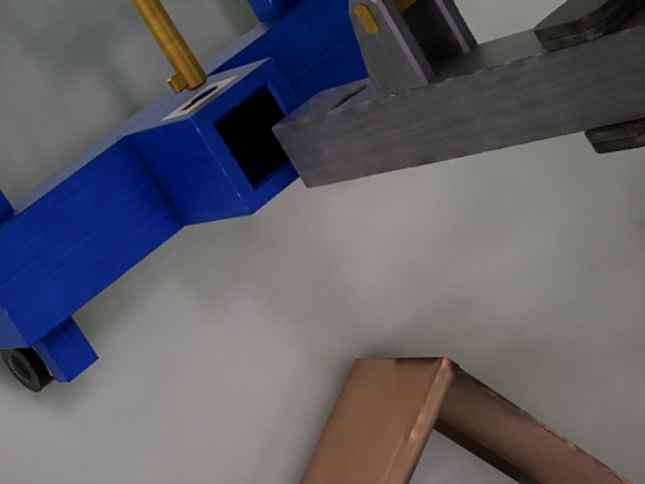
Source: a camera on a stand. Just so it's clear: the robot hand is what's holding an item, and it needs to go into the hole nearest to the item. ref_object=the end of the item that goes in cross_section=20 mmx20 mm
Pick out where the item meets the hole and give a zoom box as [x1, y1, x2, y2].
[90, 0, 470, 380]
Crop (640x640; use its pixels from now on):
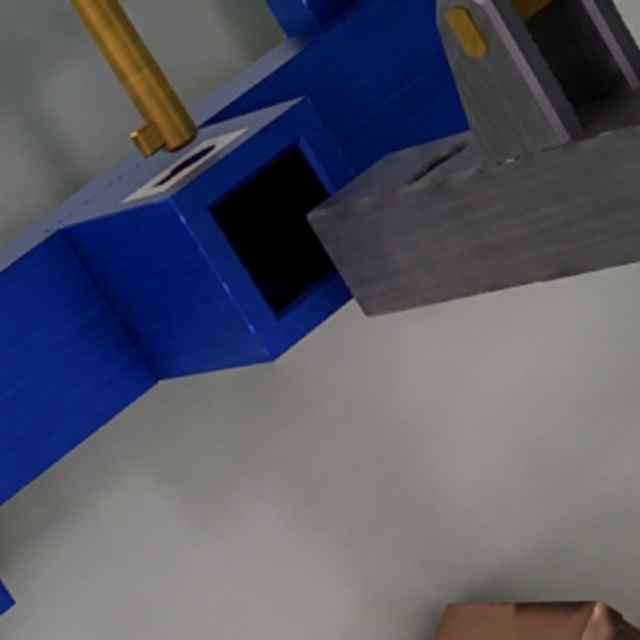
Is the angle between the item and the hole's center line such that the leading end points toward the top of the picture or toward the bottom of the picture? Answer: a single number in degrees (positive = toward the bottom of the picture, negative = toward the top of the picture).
1
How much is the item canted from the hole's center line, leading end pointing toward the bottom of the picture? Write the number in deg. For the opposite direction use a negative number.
1
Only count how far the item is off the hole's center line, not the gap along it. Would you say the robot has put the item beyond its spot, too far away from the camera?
Yes
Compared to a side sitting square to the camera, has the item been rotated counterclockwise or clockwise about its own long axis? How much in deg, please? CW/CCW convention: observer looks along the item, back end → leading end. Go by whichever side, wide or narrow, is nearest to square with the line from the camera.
counterclockwise, 20°
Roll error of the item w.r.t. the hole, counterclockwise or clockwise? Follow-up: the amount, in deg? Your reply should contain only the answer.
clockwise, 1°
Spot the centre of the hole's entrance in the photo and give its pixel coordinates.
(289, 227)
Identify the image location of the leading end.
(376, 236)
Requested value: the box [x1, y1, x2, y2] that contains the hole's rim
[209, 139, 367, 317]
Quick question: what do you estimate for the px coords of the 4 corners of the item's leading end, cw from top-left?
(302, 216), (387, 152), (448, 256), (365, 320)
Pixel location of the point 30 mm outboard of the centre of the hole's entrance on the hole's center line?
(385, 204)
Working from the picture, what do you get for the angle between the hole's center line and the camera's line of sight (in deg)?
31°
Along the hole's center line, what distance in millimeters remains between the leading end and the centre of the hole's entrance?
11 mm
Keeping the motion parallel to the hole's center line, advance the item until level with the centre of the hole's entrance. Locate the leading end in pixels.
(341, 244)
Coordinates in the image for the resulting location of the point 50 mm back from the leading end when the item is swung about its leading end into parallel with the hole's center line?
(550, 197)
